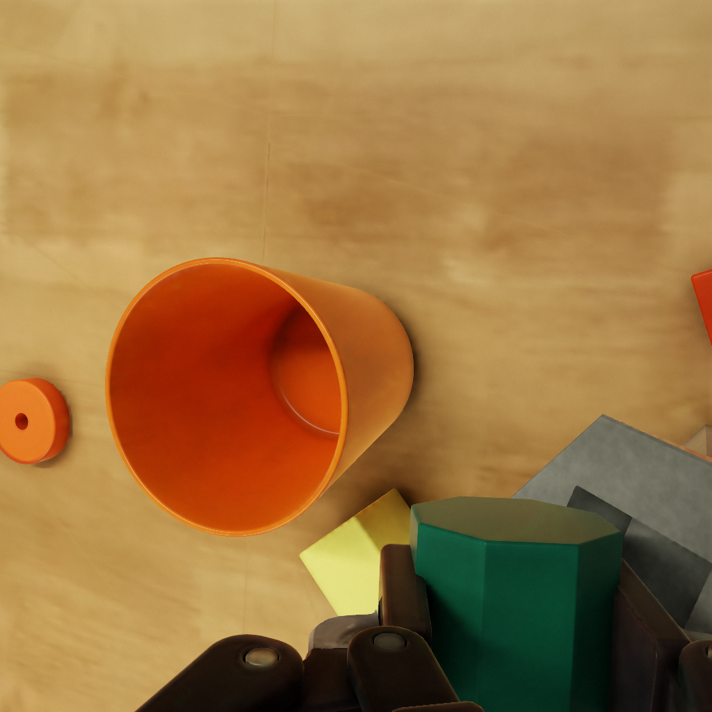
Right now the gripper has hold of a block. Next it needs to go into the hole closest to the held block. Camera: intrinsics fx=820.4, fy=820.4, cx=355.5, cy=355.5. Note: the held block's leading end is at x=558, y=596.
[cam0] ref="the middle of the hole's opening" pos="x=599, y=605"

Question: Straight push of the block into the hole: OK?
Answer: No. Tilt the block's tail end 18° toward the top of the picture and 12° further from the camera, pivoting on its leading end. Turn it 14° clockwise, as seen from its tail end. Then slide it straight in.
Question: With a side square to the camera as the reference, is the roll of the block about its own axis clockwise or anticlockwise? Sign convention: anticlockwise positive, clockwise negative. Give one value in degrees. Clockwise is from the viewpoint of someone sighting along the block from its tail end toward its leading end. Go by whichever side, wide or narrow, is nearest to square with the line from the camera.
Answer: -31
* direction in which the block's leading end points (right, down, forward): [0.71, 0.01, 0.70]
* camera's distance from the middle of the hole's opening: 19.0 cm
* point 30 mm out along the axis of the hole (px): x=497, y=582
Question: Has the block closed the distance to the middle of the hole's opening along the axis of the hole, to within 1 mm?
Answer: no
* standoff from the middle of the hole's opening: 12.7 mm
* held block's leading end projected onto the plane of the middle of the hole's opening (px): x=599, y=606
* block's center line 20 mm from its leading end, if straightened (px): x=487, y=580
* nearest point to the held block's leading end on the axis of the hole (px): x=558, y=595
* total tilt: 21°
